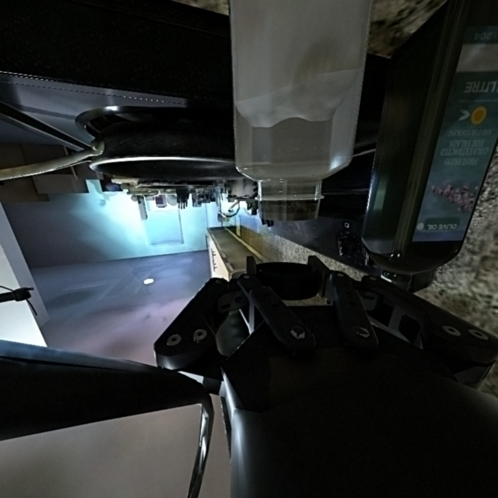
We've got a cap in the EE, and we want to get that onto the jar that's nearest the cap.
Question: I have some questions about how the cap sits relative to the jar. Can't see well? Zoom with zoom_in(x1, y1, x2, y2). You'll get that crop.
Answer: zoom_in(210, 180, 350, 320)
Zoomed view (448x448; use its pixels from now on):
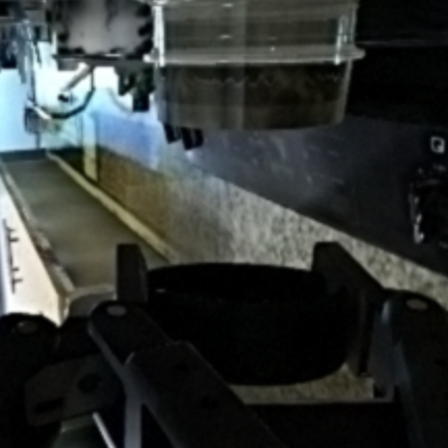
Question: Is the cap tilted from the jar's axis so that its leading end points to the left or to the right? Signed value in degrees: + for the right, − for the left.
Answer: -1
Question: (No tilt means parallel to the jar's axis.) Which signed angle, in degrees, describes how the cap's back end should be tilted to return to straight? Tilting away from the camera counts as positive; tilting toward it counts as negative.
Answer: +12°
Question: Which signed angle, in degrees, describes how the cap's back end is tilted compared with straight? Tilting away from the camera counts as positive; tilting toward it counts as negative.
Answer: -12°
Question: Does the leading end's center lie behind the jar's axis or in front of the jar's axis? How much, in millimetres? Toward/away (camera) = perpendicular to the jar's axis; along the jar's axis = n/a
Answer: Hard to tell from this view: somewhere between 18 mm in front and 1 mm behind. I'd look again from closer, or from another side.
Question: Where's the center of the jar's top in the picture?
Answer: (247, 118)
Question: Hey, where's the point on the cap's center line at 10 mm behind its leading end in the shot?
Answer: (237, 315)
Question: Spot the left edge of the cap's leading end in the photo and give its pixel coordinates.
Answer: (137, 274)
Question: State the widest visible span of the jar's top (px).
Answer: 185
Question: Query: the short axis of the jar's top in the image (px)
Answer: 23
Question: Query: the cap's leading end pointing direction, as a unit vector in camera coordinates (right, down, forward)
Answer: [0.00, -1.00, -0.09]
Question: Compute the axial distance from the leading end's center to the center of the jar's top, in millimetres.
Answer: 41
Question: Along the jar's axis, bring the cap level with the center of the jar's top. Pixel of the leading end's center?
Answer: (244, 125)
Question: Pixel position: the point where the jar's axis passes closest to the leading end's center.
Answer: (241, 258)
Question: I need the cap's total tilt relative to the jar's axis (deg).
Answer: 12
